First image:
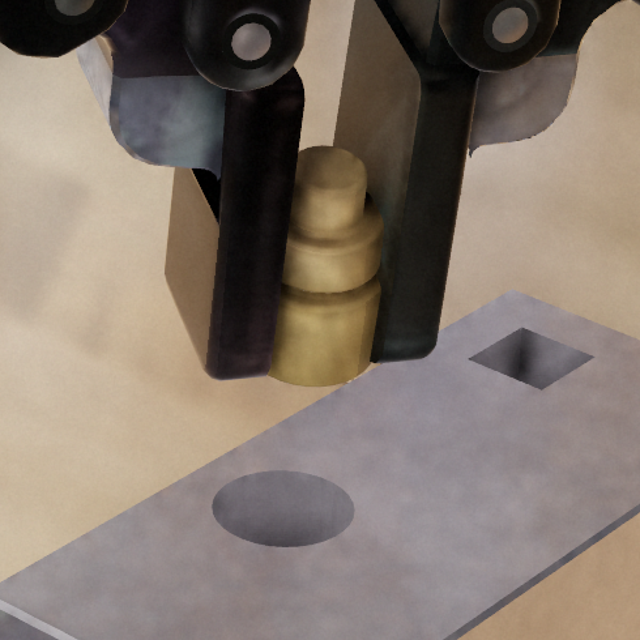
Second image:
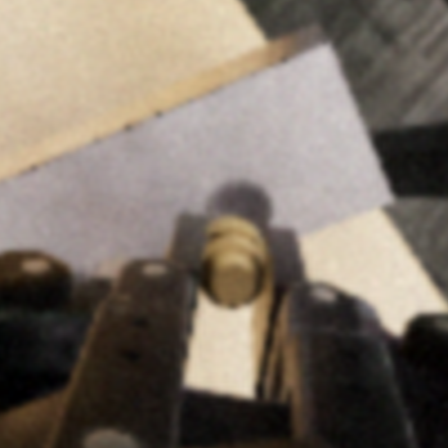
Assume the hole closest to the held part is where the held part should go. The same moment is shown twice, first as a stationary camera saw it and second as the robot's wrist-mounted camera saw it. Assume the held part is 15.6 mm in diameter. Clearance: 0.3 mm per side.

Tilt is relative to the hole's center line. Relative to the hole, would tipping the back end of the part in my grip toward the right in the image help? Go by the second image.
No
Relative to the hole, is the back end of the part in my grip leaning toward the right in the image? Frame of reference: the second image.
Yes
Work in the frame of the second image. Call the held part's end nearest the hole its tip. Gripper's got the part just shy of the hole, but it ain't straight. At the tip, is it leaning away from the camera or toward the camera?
Away
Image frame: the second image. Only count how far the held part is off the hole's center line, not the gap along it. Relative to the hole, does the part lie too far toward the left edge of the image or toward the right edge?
It lies too far toward the left edge.
